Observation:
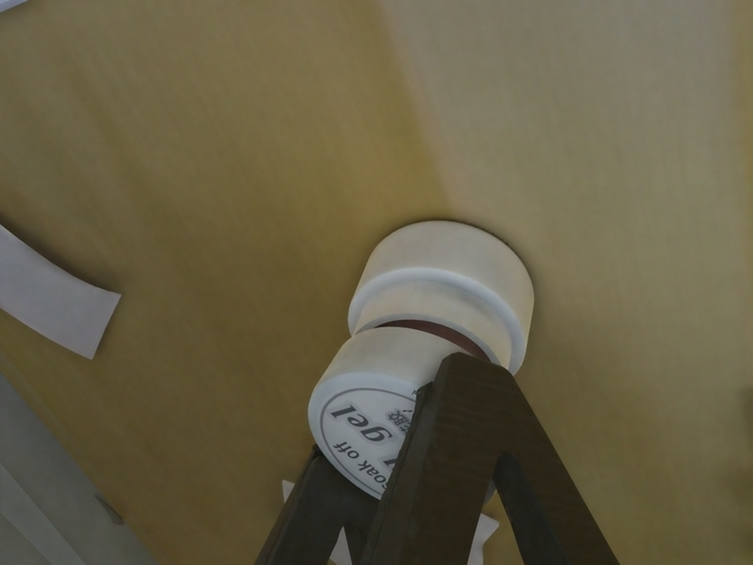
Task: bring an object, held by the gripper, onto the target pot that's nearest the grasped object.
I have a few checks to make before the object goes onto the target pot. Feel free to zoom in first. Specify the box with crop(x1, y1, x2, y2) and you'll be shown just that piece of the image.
crop(290, 225, 630, 565)
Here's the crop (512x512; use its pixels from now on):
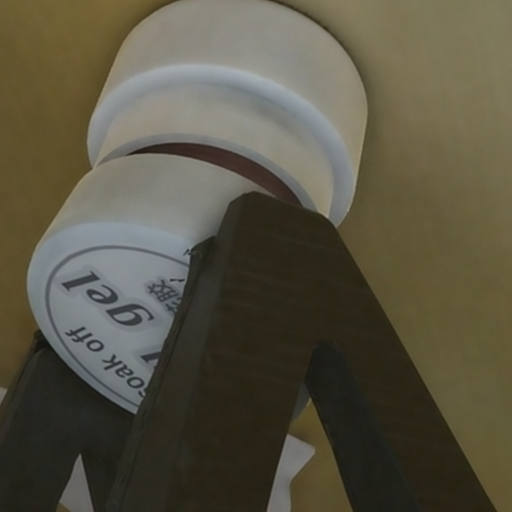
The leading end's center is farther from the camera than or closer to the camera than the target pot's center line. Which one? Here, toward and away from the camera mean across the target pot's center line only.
closer
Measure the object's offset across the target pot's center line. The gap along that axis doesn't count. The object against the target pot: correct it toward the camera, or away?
away
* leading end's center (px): (200, 266)
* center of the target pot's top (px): (202, 222)
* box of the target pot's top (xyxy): [86, 134, 322, 302]
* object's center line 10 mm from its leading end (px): (166, 331)
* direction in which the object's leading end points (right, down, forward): [0.40, -0.60, 0.69]
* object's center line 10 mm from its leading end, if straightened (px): (181, 336)
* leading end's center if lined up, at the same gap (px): (187, 275)
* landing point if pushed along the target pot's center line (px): (215, 213)
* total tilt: 9°
